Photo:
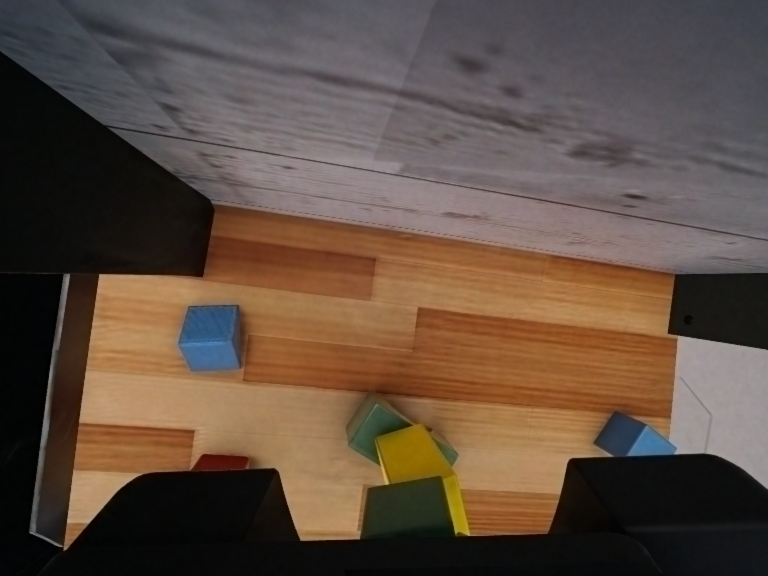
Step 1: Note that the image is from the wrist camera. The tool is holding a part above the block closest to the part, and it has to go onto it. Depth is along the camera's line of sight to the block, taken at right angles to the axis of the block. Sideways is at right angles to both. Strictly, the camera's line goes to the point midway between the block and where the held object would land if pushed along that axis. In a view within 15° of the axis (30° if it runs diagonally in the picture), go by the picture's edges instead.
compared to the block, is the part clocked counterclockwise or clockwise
clockwise
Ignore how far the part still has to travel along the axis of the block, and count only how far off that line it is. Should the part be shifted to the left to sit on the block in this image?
No
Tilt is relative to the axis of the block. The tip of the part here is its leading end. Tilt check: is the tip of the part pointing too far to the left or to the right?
right
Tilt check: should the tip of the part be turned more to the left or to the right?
left
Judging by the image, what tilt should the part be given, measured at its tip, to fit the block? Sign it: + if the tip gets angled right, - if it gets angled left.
-9.6°
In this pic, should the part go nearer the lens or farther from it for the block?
Farther
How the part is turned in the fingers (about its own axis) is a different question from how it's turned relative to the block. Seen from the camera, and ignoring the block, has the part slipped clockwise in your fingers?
No
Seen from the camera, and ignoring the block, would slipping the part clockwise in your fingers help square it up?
Yes
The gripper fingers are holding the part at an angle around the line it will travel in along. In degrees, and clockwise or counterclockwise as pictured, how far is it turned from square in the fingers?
7.9 degrees, counterclockwise
